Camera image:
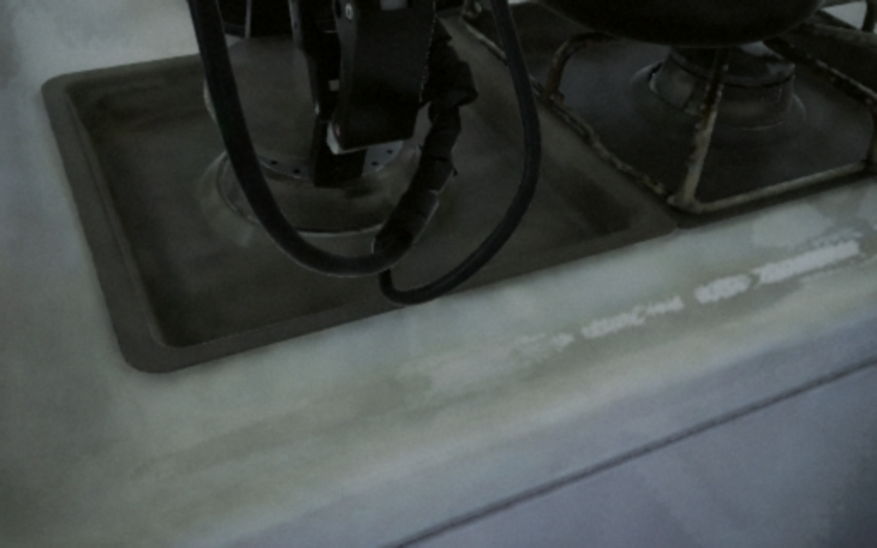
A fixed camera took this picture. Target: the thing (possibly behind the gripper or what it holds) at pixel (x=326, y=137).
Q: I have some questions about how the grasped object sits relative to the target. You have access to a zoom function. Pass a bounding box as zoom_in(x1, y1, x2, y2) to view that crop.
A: zoom_in(140, 0, 540, 400)
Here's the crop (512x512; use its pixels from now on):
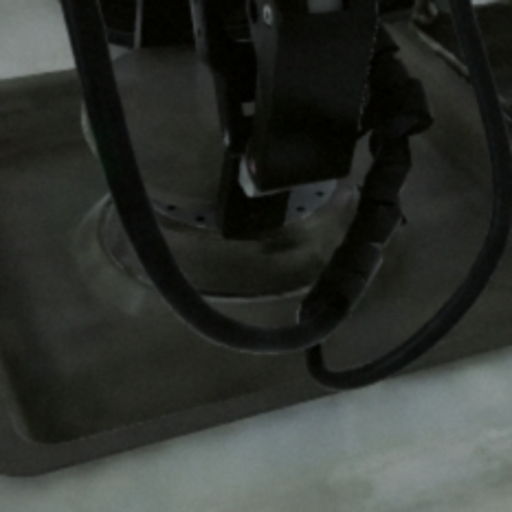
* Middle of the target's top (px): (238, 175)
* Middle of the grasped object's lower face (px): (205, 126)
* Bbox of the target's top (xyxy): [139, 128, 337, 229]
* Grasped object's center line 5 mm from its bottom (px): (207, 115)
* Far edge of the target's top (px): (235, 127)
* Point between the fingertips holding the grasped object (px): (202, 161)
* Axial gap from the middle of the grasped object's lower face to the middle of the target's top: 14.7 mm
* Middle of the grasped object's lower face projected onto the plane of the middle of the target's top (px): (207, 164)
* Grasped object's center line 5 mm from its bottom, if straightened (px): (204, 113)
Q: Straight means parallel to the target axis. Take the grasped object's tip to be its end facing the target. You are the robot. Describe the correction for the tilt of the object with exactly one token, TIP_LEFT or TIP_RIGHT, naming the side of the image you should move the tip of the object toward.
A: TIP_RIGHT
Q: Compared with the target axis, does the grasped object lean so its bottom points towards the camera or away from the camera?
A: Away
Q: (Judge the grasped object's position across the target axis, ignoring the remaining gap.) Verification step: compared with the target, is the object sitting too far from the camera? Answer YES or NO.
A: YES
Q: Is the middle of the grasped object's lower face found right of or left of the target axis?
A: Left
